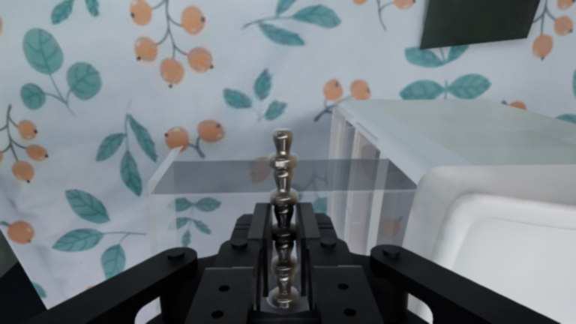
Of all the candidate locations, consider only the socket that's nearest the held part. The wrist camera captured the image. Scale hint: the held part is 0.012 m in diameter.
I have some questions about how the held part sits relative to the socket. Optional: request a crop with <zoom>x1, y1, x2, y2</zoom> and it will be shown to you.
<zoom>210, 194, 340, 324</zoom>
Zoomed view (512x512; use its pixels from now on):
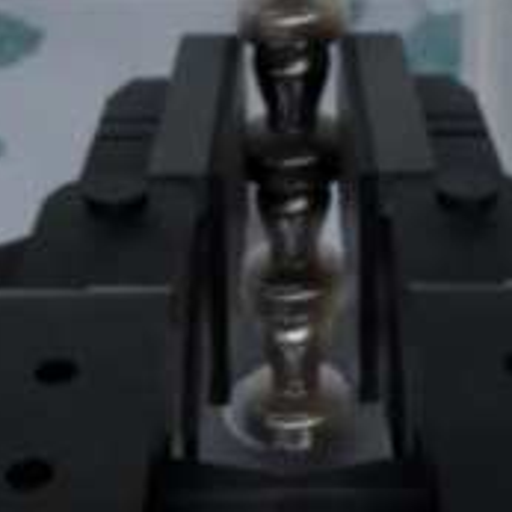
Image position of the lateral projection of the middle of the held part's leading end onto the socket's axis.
(282, 395)
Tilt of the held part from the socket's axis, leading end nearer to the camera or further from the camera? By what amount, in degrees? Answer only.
4.9° nearer
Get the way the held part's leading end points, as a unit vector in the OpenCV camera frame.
[0.01, 0.97, 0.24]
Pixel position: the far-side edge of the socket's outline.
(282, 372)
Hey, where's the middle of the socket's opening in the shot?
(283, 408)
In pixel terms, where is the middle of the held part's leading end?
(296, 426)
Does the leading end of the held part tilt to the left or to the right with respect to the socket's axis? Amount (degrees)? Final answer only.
0.1° right
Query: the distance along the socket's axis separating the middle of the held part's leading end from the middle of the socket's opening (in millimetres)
1.8
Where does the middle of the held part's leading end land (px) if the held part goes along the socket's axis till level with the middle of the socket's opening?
(296, 439)
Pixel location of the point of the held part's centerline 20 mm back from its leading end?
(294, 268)
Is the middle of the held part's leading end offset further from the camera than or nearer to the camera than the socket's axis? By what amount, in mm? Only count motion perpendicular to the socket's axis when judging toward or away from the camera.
5.2 mm nearer
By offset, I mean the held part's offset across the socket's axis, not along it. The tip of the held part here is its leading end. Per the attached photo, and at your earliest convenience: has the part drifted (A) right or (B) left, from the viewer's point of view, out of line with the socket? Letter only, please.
A
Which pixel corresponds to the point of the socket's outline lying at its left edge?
(228, 409)
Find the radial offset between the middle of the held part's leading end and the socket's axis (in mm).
5.5
